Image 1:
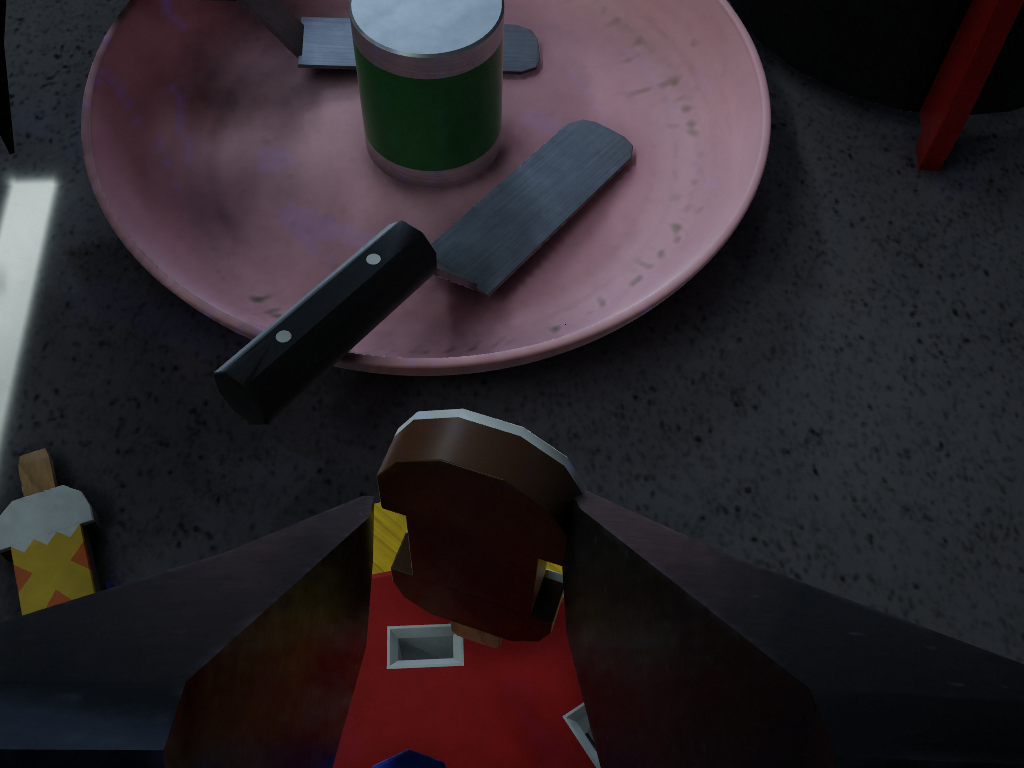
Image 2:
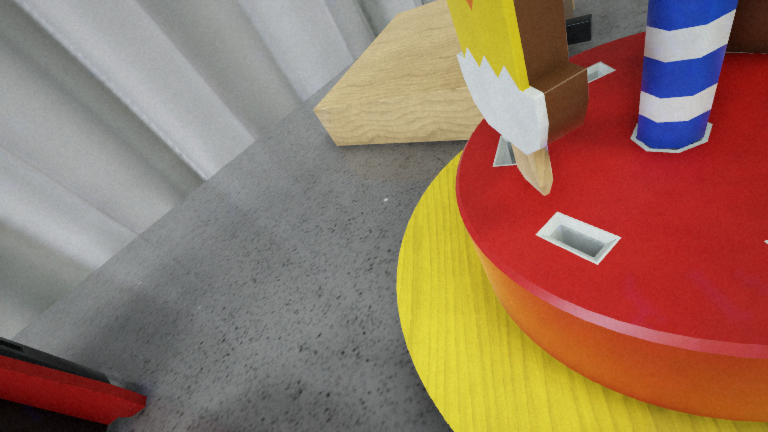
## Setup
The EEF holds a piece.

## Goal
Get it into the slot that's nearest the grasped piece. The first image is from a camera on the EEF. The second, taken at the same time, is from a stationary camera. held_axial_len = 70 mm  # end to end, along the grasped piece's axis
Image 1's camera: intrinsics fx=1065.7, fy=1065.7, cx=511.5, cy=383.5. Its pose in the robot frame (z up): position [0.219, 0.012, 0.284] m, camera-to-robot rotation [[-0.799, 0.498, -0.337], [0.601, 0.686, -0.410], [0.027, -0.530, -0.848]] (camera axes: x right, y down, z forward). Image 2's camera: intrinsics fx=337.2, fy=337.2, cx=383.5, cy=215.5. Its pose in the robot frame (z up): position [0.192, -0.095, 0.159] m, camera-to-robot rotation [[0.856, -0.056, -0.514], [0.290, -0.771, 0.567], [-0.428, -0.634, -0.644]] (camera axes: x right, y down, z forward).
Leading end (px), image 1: (477, 638)
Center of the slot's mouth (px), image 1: (425, 645)
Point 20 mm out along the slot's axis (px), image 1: (420, 607)
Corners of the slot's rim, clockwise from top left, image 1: (393, 631), (457, 629), (457, 660), (392, 663)
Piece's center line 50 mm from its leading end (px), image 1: (480, 515)
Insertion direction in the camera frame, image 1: [-0.03, 0.53, 0.85]
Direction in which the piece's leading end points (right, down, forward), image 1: [-0.04, 0.54, 0.84]
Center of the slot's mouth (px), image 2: (575, 236)
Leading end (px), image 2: (537, 185)
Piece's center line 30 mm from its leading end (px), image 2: (509, 60)
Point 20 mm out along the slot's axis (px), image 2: (568, 169)
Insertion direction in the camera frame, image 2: [0.43, 0.63, 0.64]
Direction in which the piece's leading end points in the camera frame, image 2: [0.44, 0.63, 0.64]
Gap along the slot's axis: 9.2 mm
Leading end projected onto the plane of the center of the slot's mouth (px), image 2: (542, 212)
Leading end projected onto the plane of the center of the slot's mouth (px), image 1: (477, 655)
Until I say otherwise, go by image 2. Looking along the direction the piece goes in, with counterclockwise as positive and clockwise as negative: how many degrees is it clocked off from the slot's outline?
-21.5°
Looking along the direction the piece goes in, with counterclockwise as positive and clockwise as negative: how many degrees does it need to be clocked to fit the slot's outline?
21.5°
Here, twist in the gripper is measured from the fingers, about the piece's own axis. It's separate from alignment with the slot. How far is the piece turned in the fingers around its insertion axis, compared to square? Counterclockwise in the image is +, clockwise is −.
-19.0°
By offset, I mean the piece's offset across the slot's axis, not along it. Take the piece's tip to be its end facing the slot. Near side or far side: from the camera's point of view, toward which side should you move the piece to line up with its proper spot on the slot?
Near side
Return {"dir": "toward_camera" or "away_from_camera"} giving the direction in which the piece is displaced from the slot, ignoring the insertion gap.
{"dir": "away_from_camera"}
